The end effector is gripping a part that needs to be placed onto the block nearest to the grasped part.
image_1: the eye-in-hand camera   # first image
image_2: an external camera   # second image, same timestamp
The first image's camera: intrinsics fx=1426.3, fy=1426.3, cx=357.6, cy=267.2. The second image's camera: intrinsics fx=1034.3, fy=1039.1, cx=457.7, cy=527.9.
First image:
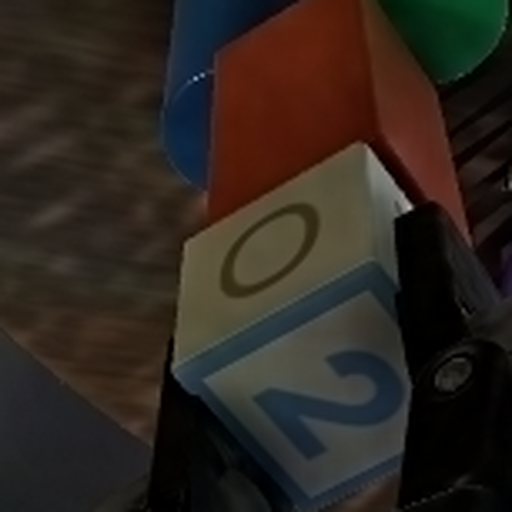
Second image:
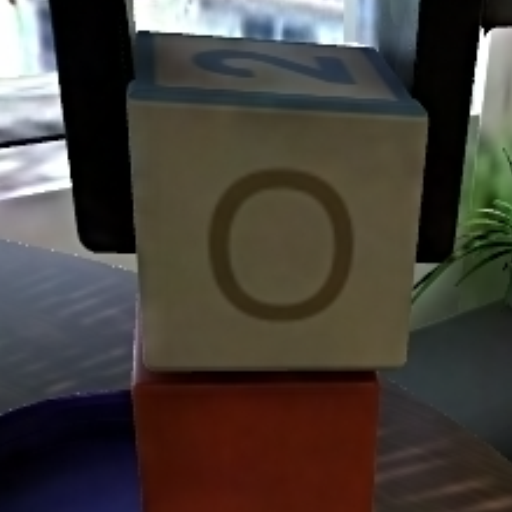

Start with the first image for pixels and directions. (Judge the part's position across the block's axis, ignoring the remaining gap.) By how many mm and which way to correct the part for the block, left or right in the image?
2 mm right
